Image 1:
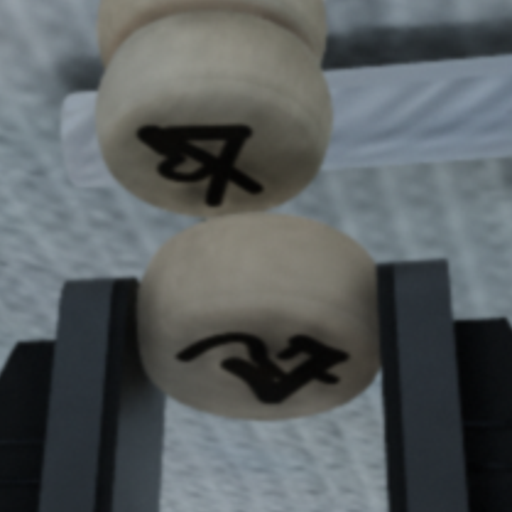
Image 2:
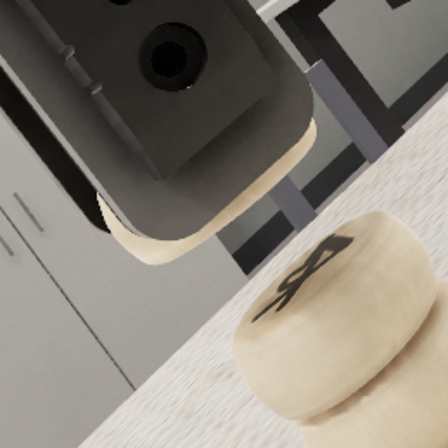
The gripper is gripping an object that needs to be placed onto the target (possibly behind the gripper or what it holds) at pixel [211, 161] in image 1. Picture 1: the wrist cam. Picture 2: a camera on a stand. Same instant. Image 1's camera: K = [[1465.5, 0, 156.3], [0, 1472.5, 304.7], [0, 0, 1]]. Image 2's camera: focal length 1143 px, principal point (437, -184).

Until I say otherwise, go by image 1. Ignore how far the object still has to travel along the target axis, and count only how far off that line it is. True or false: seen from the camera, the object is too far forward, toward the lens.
False
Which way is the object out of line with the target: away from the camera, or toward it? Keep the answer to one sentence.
It is out of line away from the camera.
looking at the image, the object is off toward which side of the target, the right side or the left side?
the right side
